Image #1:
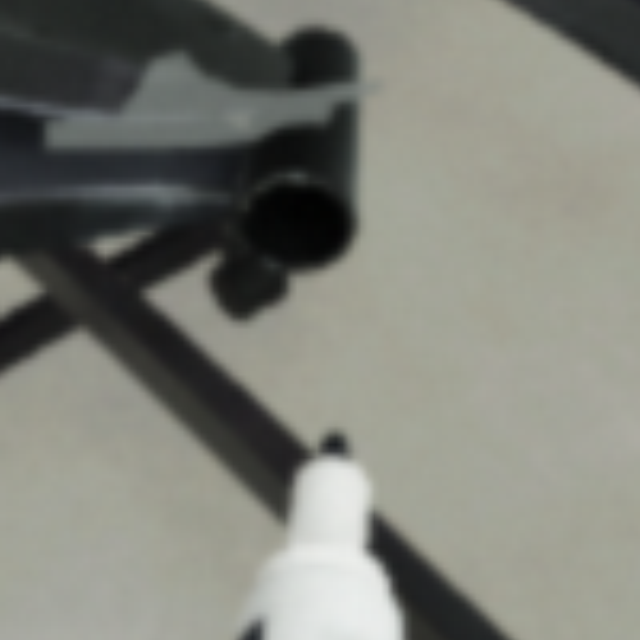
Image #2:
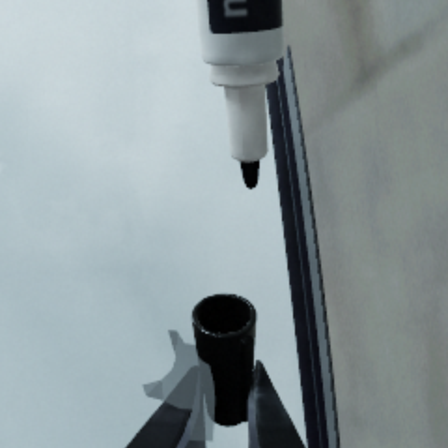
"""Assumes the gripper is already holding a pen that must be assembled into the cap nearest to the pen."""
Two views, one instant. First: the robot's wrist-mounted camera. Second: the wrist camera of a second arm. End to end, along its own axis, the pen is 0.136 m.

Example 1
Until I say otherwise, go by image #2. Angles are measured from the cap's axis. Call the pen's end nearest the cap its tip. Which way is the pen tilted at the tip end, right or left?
Right
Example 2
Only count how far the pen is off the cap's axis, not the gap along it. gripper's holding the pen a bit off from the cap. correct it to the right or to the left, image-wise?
to the left
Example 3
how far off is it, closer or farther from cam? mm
farther, 7 mm
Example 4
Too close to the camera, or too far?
Too far.
